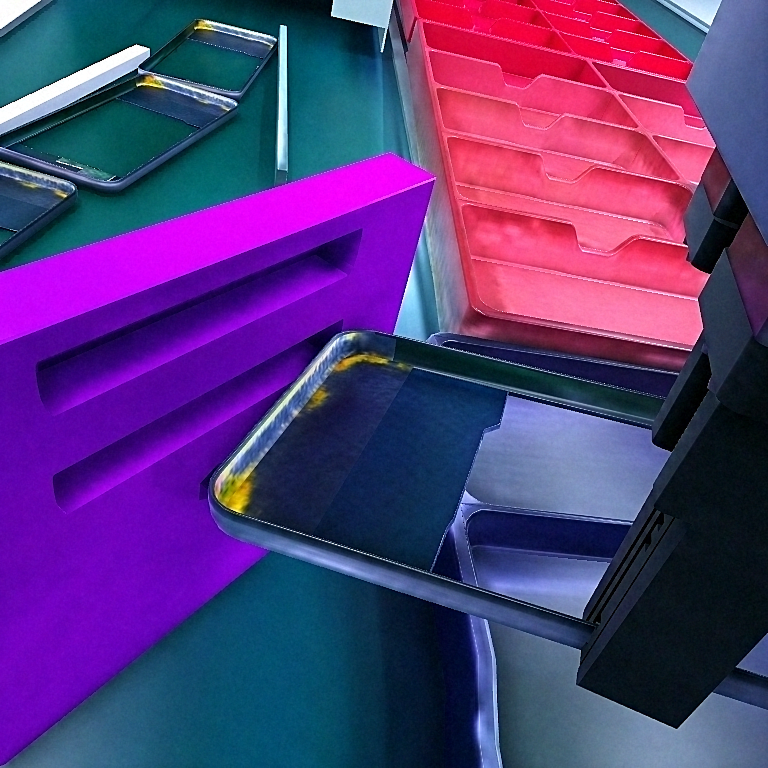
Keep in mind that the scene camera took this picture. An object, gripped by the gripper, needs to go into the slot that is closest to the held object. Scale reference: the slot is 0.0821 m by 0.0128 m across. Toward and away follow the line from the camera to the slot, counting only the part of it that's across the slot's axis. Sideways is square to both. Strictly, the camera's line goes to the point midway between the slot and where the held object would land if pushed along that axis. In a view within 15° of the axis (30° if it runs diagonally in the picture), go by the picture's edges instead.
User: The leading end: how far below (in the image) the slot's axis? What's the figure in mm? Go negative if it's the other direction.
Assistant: -7.3
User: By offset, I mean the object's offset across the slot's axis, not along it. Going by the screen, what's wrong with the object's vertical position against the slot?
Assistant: It's high
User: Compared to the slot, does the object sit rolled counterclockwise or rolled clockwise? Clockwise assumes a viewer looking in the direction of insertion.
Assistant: Clockwise
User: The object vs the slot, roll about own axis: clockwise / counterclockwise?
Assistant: Clockwise
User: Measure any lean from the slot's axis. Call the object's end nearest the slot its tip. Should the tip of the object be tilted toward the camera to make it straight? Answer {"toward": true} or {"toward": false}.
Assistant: {"toward": false}
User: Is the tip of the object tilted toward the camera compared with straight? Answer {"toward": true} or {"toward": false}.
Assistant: {"toward": true}
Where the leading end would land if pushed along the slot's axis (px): [250, 384]
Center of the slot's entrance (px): [223, 403]
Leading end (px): [280, 407]
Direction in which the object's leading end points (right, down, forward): [-0.95, -0.23, 0.22]
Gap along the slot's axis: 10.1 mm
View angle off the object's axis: 69 deg
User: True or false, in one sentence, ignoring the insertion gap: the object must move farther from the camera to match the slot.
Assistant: False, it must not move farther from the camera.
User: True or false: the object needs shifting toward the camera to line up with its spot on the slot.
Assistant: True
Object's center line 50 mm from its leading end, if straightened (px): [457, 540]
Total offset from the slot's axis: 8.3 mm
